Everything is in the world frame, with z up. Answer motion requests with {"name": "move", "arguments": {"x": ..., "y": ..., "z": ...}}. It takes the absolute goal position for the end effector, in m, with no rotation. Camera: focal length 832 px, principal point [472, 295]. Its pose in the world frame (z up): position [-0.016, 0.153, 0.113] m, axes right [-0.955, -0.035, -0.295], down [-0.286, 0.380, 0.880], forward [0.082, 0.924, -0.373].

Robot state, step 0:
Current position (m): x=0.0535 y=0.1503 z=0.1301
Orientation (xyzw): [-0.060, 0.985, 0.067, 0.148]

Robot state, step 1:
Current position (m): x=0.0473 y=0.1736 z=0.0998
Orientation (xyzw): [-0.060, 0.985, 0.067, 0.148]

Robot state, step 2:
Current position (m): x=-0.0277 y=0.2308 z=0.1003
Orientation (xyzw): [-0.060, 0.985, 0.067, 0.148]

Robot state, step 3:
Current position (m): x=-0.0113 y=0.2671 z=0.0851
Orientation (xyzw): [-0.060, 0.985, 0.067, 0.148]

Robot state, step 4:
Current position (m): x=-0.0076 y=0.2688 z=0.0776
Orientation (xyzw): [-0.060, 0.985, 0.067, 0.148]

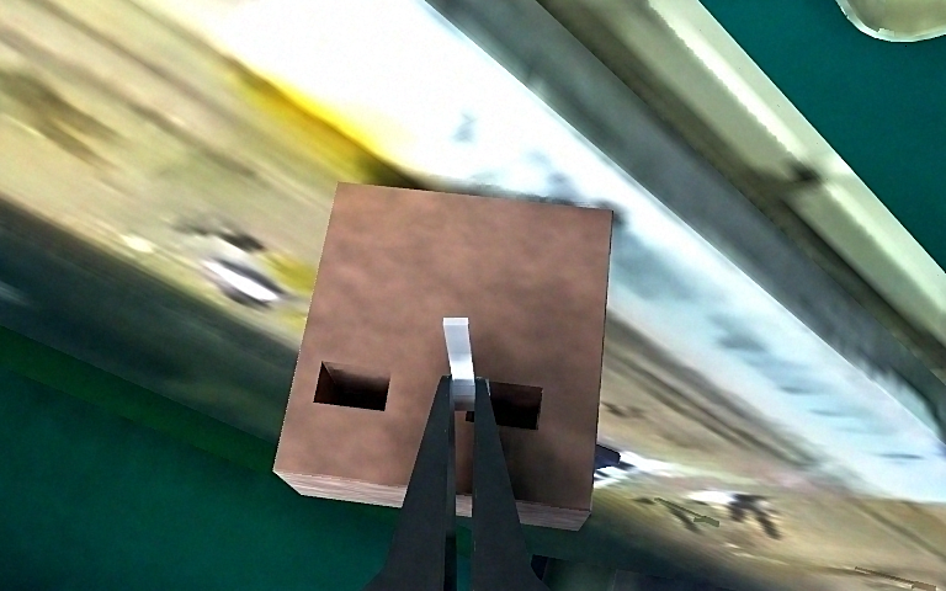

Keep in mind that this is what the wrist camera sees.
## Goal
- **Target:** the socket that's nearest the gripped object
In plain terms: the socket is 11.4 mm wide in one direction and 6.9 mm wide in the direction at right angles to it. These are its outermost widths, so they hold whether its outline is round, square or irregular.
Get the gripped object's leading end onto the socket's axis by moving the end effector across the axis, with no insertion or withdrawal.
{"name": "move", "arguments": {"x": -0.0129, "y": 0.2685, "z": 0.0752}}
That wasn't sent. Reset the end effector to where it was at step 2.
{"name": "move", "arguments": {"x": -0.0277, "y": 0.2308, "z": 0.1003}}
